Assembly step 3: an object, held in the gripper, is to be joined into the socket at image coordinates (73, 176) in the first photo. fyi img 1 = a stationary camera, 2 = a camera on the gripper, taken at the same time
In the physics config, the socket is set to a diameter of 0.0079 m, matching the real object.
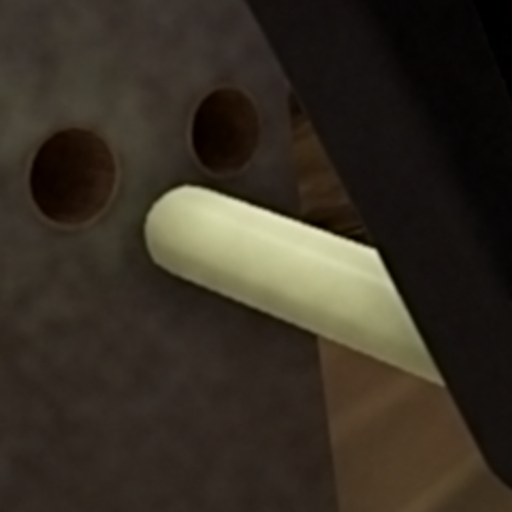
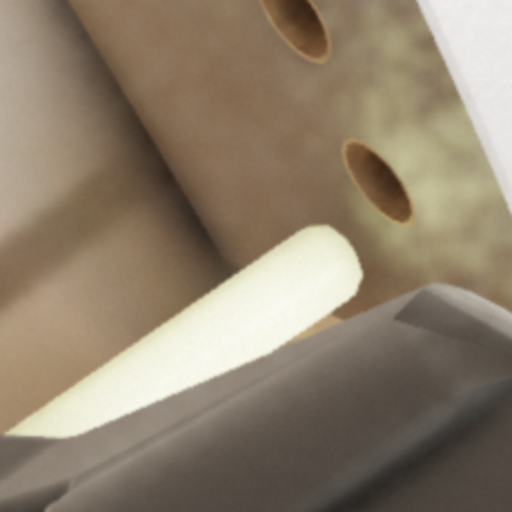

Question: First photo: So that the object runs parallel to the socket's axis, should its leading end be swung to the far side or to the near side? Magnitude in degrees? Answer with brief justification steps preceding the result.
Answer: Leading end at (168, 223)
20 mm back along its center line: (335, 287)
If it were straight, that would be at (335, 257)
The difference has a component of 7.4 px to the far side
At about 9.41 px/mm, that's 7.4 / 9.41 = 0.8 mm
Its tail end leans asin(0.8 / 20) = 2° that way, so its leading end points to the near side
Final answer: far side, 2°
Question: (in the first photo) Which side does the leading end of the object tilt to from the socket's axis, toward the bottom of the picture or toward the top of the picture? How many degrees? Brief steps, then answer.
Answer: Leading end at (168, 223)
20 mm back along its center line: (335, 287)
If it were straight, that would be at (335, 257)
The difference has a component of 29.8 px toward the bottom of the picture
At about 13.67 px/mm, that's 29.8 / 13.67 = 2.2 mm
Its tail end leans asin(2.2 / 20) = 6° that way, so its leading end points toward the top of the picture
Final answer: up, 6°
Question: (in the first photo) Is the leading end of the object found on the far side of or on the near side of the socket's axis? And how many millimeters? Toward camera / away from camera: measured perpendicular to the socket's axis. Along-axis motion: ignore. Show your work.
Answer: The first photo: leading end at (168, 223), socket at (73, 176)
The second photo: leading end at (348, 248), socket at (378, 183)
Let g be the gap along the axis, d the offset away from the first photo's camera, and s the offset downward in the first photo
s ≈ 2.3 mm
In the first photo it looks 8.4 mm out along the axis: 0.54 g + 0.84 d - 0.02 s = 8.4
In the second photo it looks 5.6 mm out along the axis: 0.93 g + 0.3 d + 0.22 s = 5.6
Solving: g = 2.8 mm, d = 8.2 mm
Final answer: far side, 8.2 mm
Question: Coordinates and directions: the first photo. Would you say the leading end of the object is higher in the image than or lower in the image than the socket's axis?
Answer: lower
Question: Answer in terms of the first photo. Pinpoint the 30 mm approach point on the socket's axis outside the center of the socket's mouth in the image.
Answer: (333, 223)
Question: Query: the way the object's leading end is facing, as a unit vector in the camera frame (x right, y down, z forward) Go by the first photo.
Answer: [-0.75, -0.20, 0.63]
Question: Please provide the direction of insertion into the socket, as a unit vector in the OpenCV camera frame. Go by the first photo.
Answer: [-0.75, -0.09, 0.66]
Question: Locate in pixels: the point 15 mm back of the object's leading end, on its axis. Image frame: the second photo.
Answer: (207, 344)
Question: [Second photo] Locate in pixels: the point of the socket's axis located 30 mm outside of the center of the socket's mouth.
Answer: (86, 409)
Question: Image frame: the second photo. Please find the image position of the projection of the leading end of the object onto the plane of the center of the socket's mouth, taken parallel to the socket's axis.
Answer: (372, 230)
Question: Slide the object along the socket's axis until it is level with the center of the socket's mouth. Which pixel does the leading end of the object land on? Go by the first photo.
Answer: (148, 218)
